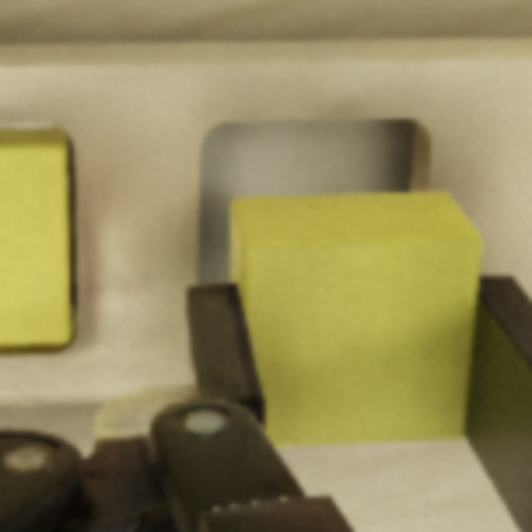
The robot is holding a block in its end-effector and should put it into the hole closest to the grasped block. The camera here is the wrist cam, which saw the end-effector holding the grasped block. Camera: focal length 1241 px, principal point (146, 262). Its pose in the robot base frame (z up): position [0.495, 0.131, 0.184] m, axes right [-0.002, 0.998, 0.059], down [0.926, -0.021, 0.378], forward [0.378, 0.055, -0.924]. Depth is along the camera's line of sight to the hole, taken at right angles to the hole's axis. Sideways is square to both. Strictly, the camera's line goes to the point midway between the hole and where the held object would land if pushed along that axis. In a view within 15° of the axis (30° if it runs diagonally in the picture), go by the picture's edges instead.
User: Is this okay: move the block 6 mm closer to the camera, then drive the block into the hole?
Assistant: Yes. It's already straight, so go ahead.
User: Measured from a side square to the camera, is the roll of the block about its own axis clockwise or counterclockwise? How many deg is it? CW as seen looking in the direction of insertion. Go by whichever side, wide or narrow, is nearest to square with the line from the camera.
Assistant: 23 degrees clockwise
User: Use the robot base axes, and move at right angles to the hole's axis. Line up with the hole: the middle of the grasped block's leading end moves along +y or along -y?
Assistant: -y
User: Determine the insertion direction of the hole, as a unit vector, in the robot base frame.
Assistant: [0.00, 0.00, -1.00]
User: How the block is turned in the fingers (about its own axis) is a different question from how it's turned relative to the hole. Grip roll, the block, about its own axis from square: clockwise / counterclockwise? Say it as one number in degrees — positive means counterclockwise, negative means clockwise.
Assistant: 0
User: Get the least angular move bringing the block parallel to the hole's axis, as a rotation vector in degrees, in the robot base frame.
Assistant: [-1, -1, 0]
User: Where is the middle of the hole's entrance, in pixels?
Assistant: (311, 239)
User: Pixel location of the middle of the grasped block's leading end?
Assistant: (335, 291)
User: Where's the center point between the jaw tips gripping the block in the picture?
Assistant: (344, 342)
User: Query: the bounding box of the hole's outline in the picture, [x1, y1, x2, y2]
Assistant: [196, 118, 434, 352]
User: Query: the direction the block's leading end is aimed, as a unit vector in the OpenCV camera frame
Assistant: [-0.04, -0.40, 0.92]
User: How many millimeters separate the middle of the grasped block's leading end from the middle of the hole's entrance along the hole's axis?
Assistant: 8 mm
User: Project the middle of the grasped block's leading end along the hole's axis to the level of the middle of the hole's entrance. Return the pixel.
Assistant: (324, 270)
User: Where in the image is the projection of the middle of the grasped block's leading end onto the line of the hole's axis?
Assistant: (321, 258)
